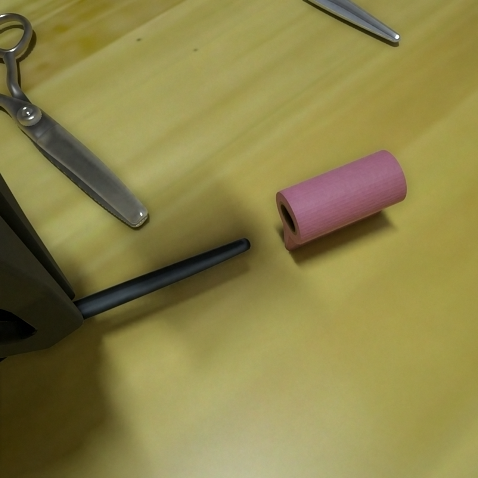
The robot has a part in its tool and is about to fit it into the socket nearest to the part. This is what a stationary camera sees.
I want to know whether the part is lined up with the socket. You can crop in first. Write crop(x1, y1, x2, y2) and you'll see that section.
crop(120, 140, 340, 360)
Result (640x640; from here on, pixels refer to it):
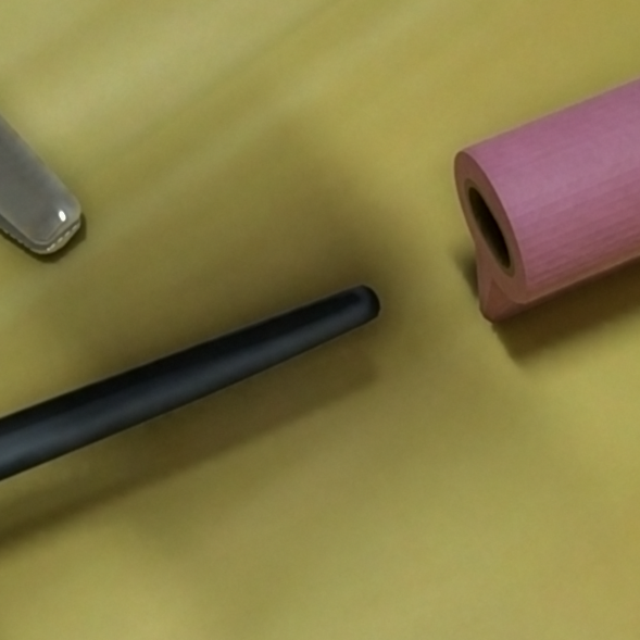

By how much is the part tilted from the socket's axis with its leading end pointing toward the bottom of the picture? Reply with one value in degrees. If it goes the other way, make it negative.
+1

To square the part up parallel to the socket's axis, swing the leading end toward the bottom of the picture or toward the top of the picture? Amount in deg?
1° up

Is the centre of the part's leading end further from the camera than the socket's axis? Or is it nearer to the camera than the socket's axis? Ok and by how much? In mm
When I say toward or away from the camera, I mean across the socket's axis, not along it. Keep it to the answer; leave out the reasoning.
0 mm

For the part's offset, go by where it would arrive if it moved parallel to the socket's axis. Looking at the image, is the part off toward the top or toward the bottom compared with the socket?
It's off toward the bottom of the image.

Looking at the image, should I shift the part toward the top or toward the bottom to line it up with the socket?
Shift it toward the top of the image.

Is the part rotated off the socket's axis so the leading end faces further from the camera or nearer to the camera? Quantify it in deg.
0°
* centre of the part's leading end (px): (378, 297)
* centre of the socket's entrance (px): (489, 227)
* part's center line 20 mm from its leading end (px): (202, 366)
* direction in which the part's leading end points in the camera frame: [0.92, -0.36, 0.16]
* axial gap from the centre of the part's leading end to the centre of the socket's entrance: 14 mm
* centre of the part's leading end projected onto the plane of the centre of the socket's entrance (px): (497, 248)
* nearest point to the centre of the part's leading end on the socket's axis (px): (369, 276)
